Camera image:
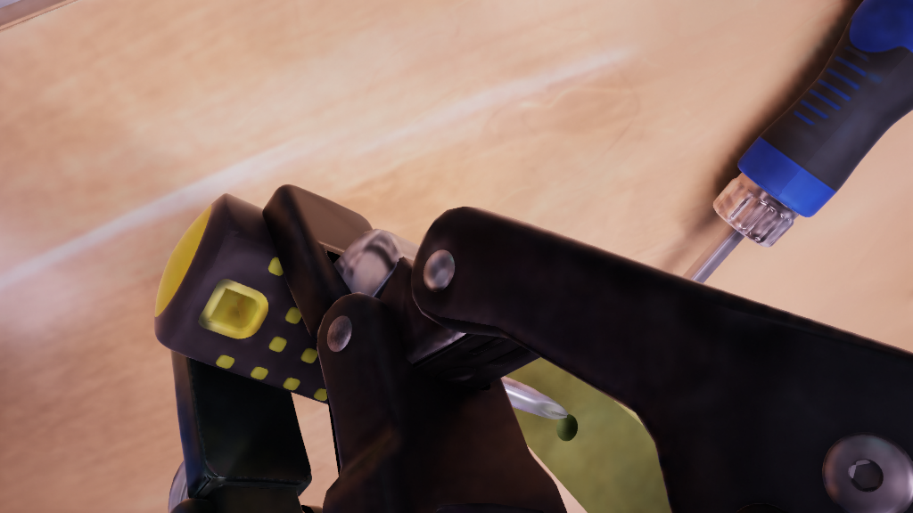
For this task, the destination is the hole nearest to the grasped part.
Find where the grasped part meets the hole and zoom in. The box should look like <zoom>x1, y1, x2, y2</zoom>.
<zoom>490, 360, 600, 470</zoom>
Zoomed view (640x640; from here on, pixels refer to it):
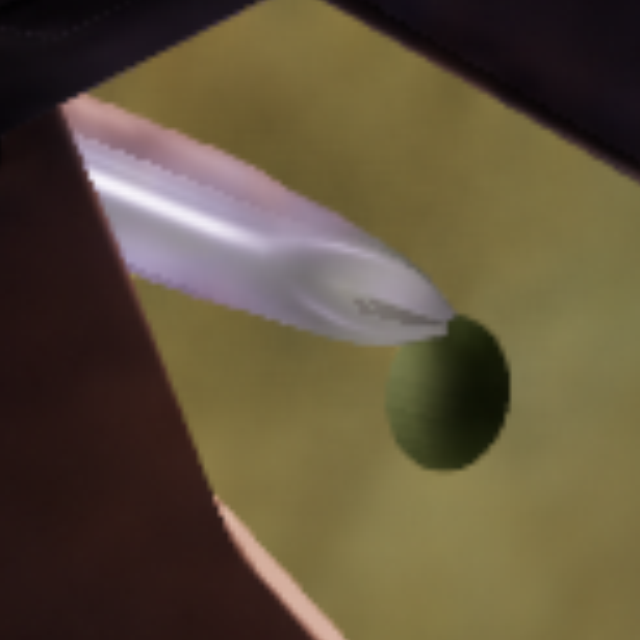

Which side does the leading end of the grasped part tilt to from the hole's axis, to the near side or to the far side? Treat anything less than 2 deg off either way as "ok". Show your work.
Leading end at (442, 319)
10 mm back along its center line: (274, 251)
If it were straight, that would be at (293, 278)
The difference has a component of 27.5 px to the far side
At about 17.81 px/mm, that's 27.5 / 17.81 = 1.5 mm
Its rear end leans asin(1.5 / 10) = 9° that way, so its leading end points to the near side
Answer: near side

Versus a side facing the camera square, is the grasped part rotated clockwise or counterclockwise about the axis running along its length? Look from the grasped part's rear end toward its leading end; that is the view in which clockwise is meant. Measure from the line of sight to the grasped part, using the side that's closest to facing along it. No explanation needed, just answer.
clockwise

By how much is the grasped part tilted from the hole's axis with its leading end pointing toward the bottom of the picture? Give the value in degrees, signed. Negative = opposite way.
5

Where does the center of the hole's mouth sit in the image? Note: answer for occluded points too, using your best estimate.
(446, 392)

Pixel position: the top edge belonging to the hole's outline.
(463, 314)

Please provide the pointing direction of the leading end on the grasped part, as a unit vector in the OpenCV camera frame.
[0.79, 0.40, 0.45]

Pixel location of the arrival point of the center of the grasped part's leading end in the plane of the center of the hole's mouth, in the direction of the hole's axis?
(466, 325)

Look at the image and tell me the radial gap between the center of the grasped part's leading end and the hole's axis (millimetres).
3.0
